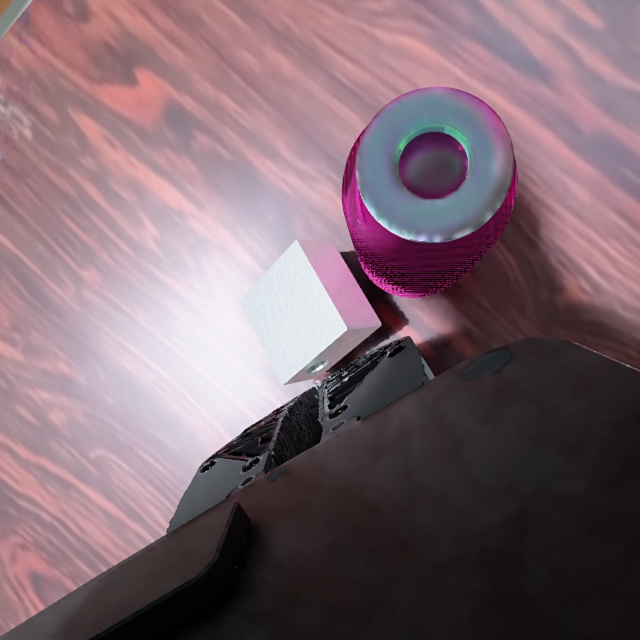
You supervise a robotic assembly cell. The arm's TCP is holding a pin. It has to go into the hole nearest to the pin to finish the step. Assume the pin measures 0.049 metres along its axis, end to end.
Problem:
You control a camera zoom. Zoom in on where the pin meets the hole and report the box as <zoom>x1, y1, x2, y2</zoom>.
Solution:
<zoom>250, 320, 350, 420</zoom>
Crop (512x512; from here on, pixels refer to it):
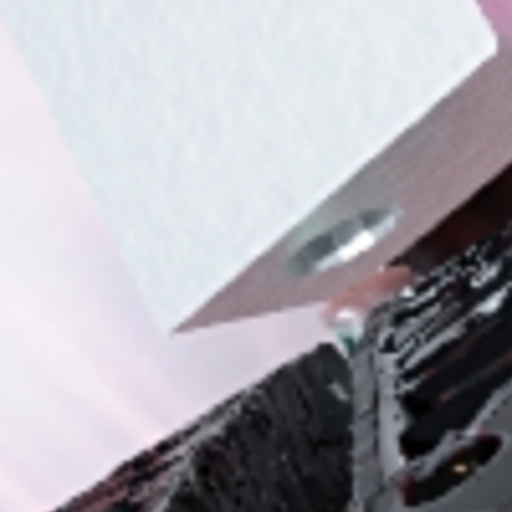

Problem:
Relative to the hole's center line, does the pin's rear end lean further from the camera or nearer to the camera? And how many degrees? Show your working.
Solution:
Leading end at (363, 292)
10 mm back along its center line: (437, 424)
If it were straight, that would be at (434, 425)
The difference has a component of 0.9 px further from the camera
At about 2.92 px/mm, that's 0.9 / 2.92 = 0.3 mm
Its rear end leans asin(0.3 / 10) = 2° that way, so its leading end points nearer to the camera
So: Further, 2°
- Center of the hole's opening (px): (342, 242)
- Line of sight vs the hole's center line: 75°

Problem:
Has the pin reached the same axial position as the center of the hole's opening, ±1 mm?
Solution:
No
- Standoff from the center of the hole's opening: 2.9 mm
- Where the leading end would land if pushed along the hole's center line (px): (343, 254)
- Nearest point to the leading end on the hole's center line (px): (362, 279)
